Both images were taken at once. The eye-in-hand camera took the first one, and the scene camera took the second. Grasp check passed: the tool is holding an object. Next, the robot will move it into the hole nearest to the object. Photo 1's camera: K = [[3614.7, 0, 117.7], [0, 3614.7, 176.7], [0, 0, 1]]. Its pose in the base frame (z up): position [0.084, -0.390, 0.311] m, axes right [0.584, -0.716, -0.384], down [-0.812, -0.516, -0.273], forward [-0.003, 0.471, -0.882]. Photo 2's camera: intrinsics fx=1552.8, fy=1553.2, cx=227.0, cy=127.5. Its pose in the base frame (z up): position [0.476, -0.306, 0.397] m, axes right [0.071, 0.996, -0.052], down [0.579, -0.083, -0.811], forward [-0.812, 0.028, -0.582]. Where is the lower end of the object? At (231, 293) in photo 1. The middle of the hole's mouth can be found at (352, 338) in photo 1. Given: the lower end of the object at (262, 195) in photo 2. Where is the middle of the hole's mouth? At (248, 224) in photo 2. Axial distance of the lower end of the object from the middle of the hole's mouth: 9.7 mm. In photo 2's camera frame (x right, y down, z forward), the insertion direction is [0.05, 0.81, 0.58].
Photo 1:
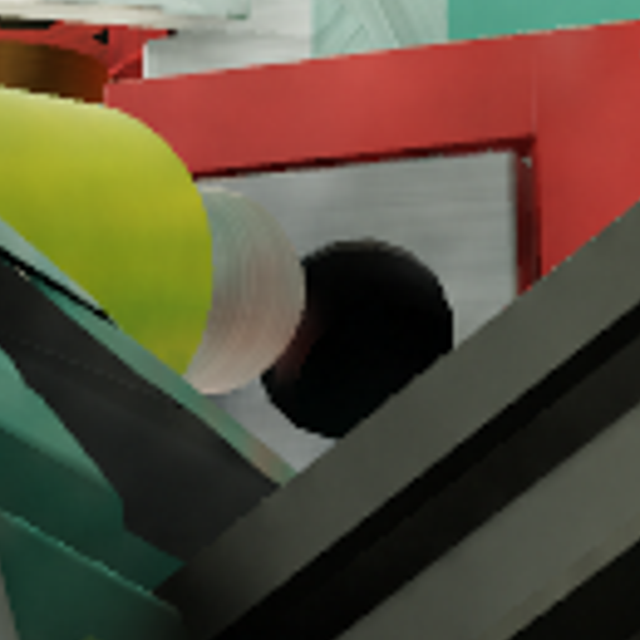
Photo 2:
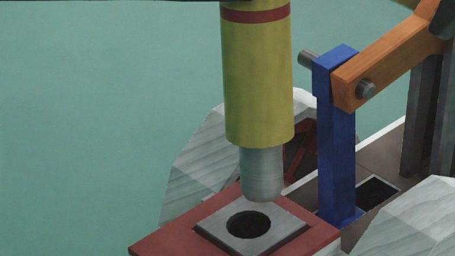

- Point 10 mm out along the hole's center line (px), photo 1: (304, 304)
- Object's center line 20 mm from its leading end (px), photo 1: (76, 275)
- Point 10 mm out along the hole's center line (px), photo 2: (247, 200)
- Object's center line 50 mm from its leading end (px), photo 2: (256, 49)
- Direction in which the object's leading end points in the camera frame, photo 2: [0.04, 0.93, 0.37]
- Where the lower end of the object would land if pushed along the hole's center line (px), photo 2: (263, 218)
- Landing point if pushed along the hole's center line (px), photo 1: (280, 326)
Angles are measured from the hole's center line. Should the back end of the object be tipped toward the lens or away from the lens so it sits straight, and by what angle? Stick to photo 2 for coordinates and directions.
Toward the lens, 14°
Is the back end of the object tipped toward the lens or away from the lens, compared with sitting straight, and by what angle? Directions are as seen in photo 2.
Away from the lens, 14°
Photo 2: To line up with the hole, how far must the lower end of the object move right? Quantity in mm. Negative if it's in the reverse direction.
-5
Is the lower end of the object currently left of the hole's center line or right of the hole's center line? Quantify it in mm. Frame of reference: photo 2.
Right, 5 mm
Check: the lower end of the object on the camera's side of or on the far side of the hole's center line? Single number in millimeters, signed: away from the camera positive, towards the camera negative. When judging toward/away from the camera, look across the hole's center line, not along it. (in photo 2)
3
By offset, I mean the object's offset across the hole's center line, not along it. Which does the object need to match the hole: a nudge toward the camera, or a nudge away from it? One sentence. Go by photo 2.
It needs a nudge toward the camera.
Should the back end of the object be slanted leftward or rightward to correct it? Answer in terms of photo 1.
It should be slanted rightward.
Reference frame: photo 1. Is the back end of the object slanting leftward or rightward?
It slants leftward.
